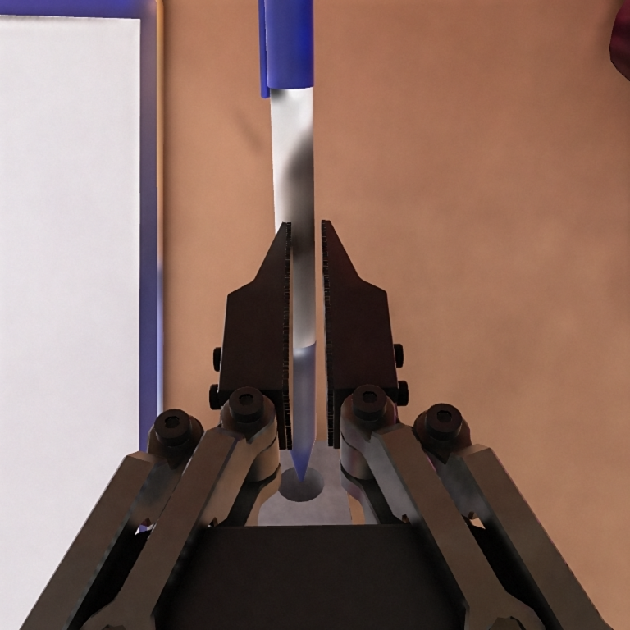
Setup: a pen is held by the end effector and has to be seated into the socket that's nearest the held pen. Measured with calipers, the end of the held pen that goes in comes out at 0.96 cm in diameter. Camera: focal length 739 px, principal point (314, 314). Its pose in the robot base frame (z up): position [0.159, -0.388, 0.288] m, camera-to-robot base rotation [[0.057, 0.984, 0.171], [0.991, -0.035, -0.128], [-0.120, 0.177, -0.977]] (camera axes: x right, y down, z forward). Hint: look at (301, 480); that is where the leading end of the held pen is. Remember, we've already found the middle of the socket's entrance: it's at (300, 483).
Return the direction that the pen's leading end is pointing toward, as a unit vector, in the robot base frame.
[0.96, -0.07, -0.27]
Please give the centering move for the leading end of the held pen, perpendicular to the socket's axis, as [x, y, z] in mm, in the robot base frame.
[0.0, -0.3, 0.0]
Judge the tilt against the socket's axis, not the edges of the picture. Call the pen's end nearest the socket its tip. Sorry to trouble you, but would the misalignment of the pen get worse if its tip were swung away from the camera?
No
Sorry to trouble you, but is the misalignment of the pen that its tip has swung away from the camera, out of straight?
No
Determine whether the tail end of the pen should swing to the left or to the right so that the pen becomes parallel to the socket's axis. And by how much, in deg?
left, 1°
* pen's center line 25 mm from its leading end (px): (299, 409)
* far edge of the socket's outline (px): (300, 465)
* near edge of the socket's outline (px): (301, 502)
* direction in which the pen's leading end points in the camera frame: [0.01, 0.90, 0.44]
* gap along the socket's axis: 0.002 m
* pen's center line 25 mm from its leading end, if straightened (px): (299, 418)
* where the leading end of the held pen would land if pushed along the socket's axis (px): (301, 483)
